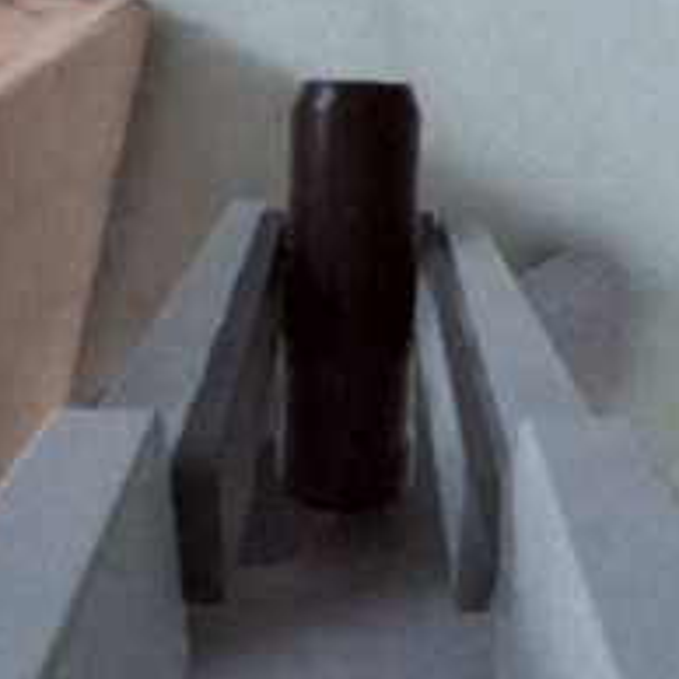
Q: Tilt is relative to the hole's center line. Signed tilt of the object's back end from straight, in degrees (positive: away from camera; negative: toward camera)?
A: +12°

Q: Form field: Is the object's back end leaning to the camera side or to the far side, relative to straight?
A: The back end leans 12° to the far side.

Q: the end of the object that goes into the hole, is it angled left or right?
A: left

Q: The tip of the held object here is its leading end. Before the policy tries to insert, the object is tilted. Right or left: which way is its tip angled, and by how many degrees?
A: Left, 2 degrees

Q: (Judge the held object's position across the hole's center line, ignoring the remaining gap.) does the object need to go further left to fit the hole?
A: yes

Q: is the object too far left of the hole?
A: no

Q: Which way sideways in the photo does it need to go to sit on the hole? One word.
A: left
